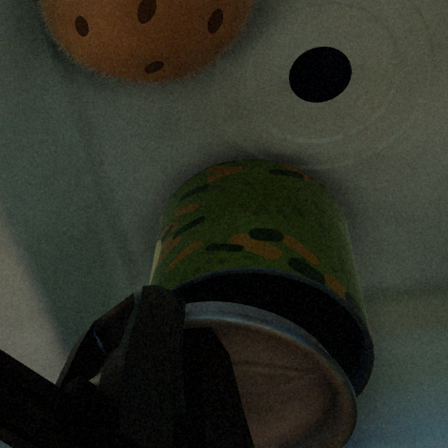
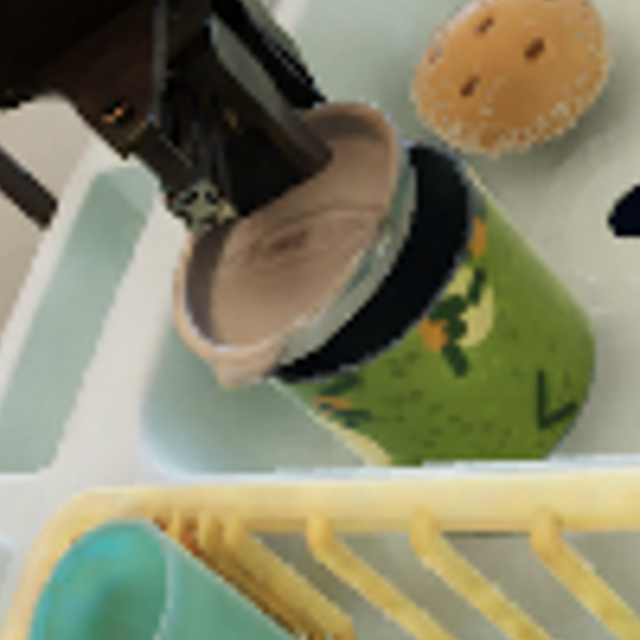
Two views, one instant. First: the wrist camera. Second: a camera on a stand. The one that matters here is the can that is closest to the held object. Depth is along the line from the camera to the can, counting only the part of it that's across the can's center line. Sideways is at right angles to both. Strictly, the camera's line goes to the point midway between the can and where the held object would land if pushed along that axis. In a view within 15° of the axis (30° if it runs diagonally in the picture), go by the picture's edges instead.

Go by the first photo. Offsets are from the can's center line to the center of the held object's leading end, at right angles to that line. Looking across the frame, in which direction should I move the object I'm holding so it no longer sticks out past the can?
To the right.

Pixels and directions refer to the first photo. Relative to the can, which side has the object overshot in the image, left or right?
Left

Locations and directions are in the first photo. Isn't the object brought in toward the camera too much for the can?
No

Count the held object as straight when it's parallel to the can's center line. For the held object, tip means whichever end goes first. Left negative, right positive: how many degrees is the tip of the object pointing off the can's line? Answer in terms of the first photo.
3°

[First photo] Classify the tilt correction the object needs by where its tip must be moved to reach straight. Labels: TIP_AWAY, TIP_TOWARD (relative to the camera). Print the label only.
TIP_AWAY
